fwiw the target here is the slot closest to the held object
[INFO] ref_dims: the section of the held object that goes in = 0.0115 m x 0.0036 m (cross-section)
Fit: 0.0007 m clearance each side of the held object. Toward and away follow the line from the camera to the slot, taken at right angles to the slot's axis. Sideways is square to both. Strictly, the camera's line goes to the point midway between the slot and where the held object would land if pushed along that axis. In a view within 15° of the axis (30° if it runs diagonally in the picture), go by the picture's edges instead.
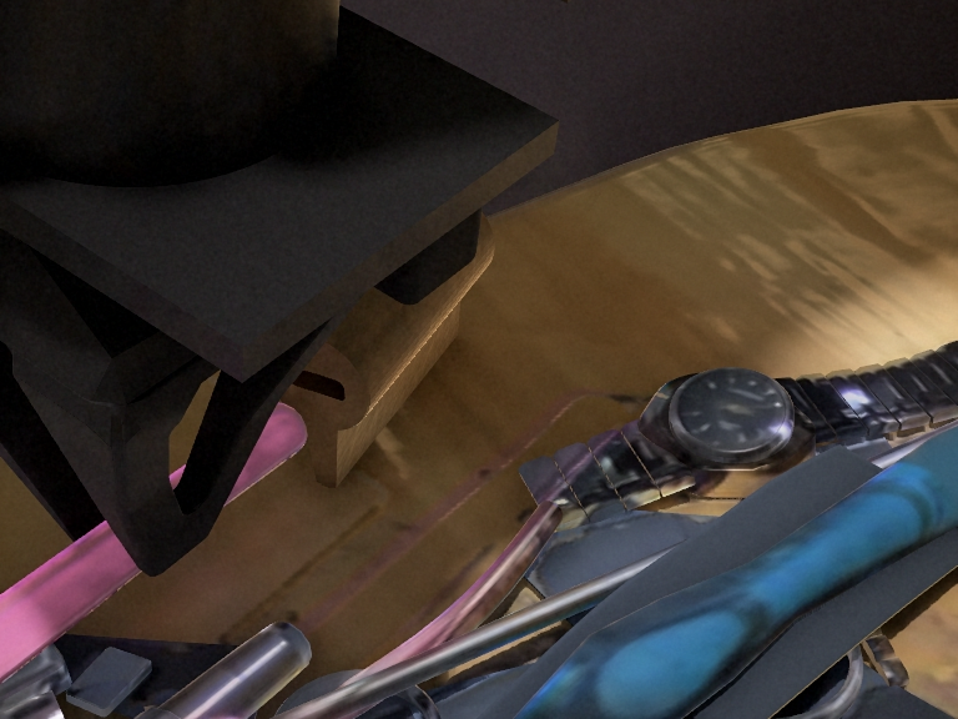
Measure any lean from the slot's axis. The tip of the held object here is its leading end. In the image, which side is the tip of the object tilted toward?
Right
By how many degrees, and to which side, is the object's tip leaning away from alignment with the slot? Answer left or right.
11 degrees, right
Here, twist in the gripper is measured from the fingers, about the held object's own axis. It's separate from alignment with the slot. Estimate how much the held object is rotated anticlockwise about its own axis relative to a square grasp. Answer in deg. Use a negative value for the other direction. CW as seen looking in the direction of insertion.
-25
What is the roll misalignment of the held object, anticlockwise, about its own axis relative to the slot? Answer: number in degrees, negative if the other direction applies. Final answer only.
-34
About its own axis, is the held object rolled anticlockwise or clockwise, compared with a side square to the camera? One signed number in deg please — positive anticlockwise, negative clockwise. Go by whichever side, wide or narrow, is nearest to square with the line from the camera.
8
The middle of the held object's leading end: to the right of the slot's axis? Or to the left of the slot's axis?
right
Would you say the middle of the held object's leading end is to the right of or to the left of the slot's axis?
right
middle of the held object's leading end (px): (298, 416)
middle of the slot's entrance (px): (315, 383)
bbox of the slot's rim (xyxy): [287, 367, 345, 400]
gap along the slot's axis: 9.8 mm
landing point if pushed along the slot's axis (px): (323, 386)
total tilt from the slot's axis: 12°
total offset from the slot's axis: 1.8 mm
